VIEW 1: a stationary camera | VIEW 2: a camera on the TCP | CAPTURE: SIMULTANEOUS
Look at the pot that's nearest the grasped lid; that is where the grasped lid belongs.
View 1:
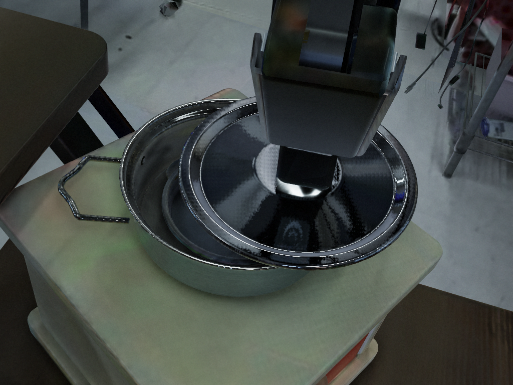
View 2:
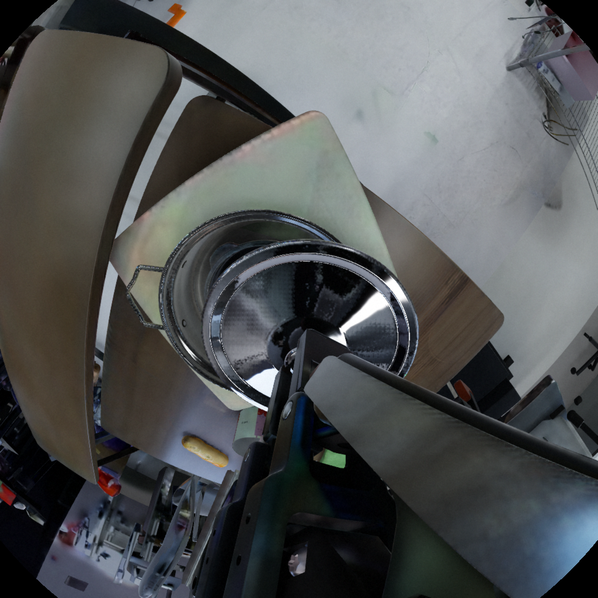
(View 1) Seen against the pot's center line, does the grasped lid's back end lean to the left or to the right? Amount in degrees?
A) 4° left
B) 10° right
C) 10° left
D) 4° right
A

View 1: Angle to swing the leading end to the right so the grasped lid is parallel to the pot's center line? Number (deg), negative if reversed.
-4

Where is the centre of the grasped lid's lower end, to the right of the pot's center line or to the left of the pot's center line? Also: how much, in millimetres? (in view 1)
right, 23.4 mm

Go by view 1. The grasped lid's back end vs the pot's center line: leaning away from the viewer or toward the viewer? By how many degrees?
toward, 2°

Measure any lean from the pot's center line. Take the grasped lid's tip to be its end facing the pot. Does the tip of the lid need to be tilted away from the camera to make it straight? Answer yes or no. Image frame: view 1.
no

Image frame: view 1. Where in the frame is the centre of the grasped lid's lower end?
(297, 173)

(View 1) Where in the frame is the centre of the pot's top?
(240, 172)

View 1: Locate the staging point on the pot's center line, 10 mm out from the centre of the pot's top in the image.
(243, 155)

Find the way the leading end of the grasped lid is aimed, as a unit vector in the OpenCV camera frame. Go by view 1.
[-0.06, 0.67, 0.74]

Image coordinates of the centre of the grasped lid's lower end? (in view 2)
(308, 348)

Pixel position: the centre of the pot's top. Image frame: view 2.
(260, 323)

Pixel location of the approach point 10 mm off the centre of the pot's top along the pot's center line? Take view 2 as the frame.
(257, 336)

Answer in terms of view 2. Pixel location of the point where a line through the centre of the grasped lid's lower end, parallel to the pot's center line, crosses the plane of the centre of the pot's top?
(307, 341)

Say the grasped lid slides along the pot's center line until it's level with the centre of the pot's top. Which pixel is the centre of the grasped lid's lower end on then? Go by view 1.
(295, 182)
